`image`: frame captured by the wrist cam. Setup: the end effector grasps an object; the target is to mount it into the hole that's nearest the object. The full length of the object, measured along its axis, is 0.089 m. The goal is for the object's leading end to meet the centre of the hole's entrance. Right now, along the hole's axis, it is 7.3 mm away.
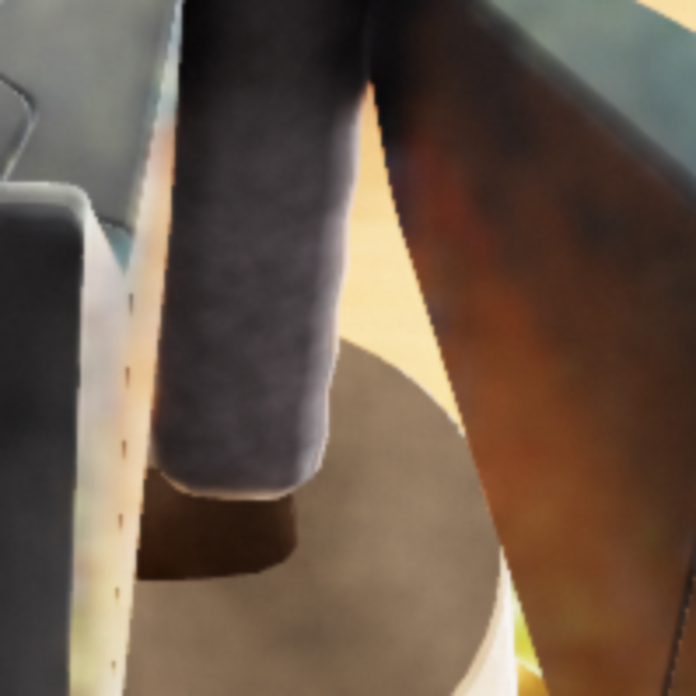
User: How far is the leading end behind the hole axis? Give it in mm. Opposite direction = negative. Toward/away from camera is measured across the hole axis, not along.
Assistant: -2.9

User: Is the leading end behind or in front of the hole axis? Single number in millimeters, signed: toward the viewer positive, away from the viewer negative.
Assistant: +2.9

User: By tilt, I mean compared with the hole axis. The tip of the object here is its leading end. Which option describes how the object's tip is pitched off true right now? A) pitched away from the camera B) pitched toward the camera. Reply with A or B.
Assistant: A

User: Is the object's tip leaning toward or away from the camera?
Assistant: It's leaning away from the camera.

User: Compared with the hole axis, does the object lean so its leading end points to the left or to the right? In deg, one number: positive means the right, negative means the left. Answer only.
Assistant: -10.1
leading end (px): (228, 477)
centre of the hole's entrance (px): (195, 518)
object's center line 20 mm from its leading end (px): (247, 281)
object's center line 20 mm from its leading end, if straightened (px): (198, 278)
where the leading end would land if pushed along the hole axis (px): (238, 544)
